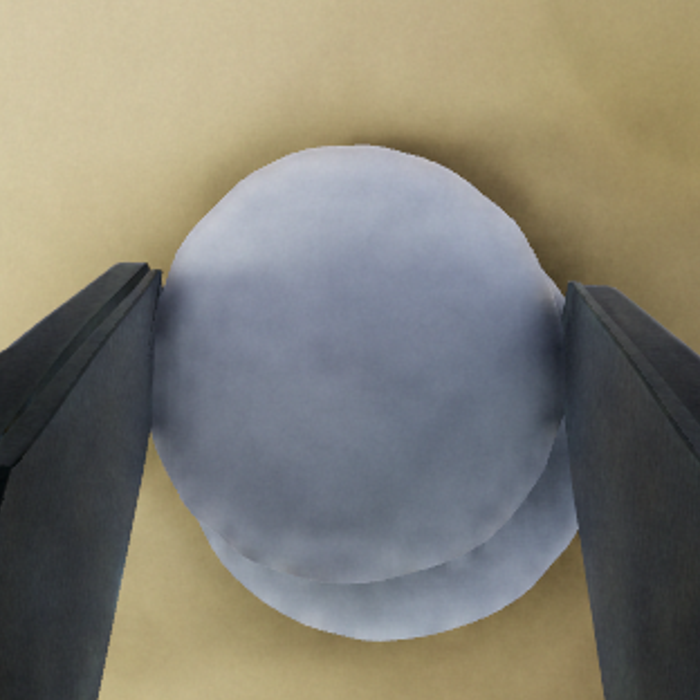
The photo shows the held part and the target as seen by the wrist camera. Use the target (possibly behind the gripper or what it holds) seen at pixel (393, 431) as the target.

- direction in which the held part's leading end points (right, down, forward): [-0.01, -0.03, 1.00]

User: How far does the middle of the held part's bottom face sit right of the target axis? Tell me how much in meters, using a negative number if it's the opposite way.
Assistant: -0.0043

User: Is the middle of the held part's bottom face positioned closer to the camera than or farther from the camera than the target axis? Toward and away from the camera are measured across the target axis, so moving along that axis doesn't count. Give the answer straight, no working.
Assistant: closer
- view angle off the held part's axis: 13 degrees

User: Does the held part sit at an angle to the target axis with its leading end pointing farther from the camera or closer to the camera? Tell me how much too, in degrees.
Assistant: farther, 1 degree
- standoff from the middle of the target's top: 0.0014 m
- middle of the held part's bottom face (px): (353, 357)
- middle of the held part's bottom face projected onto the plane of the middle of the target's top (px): (353, 354)

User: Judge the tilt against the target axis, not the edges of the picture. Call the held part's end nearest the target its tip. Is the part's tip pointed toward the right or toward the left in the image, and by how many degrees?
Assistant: Toward the left, 2°
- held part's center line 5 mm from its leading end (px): (355, 367)
